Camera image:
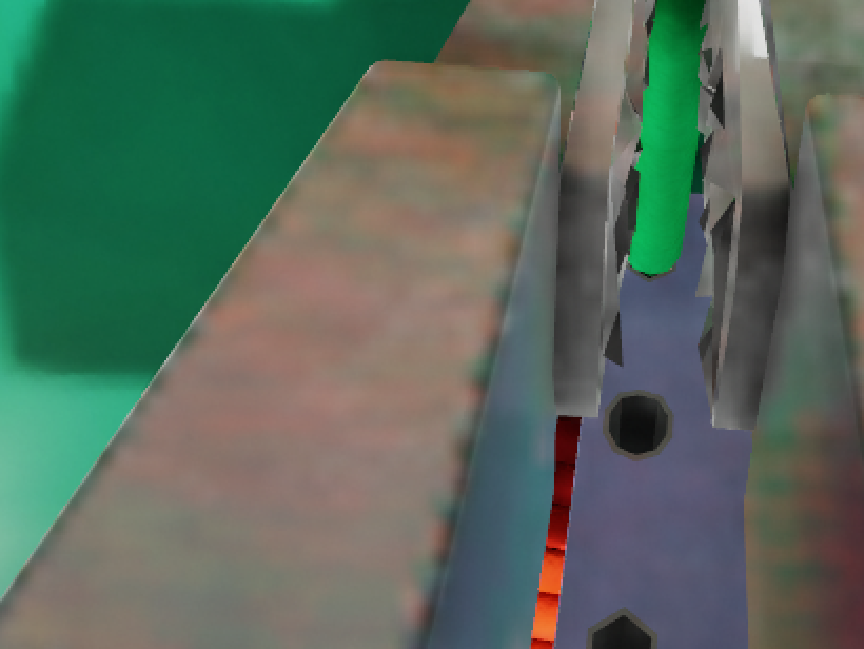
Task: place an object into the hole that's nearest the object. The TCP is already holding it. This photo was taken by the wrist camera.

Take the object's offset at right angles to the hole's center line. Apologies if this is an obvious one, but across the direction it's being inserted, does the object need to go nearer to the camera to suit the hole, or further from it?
nearer

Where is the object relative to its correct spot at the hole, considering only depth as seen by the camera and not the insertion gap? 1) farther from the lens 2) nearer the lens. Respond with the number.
1

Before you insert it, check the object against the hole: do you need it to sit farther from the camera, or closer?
Closer
